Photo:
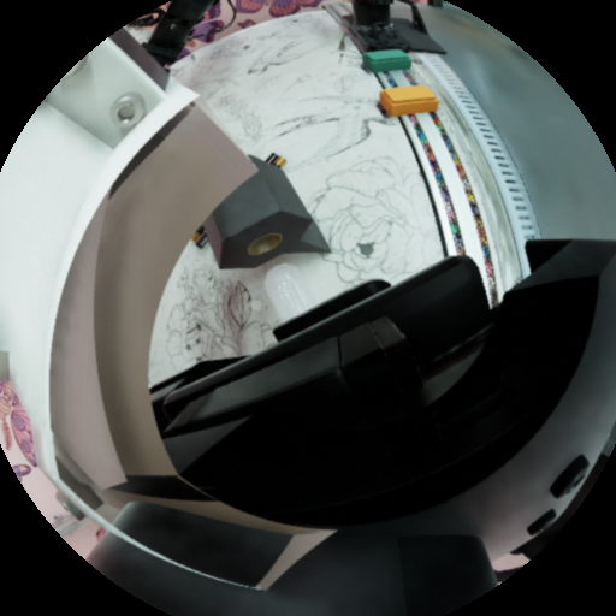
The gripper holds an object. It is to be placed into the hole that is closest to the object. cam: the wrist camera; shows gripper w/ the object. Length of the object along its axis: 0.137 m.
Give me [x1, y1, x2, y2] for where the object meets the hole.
[180, 120, 350, 290]
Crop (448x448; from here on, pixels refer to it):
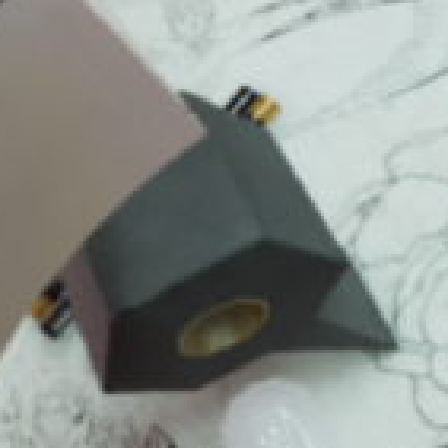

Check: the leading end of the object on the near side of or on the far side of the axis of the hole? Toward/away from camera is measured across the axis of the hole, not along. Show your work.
Leading end at (252, 388), hole at (223, 328)
Gap along the axis ≈ 21.5 mm
Pushed straight in, it lands at (206, 293)
Its miss has a component of 38.9 px to the near side
Scale that way ≈ 2.18 px/mm
Offset = 38.9 / 2.18 = 17.8 mm
Answer: Near side

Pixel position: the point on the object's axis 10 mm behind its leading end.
(277, 437)

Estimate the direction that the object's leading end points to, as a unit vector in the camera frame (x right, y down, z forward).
[-0.45, -0.89, -0.01]

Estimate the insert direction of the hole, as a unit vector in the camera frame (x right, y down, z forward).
[-0.44, -0.89, 0.11]

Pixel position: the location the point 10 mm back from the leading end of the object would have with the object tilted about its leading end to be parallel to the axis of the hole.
(275, 437)
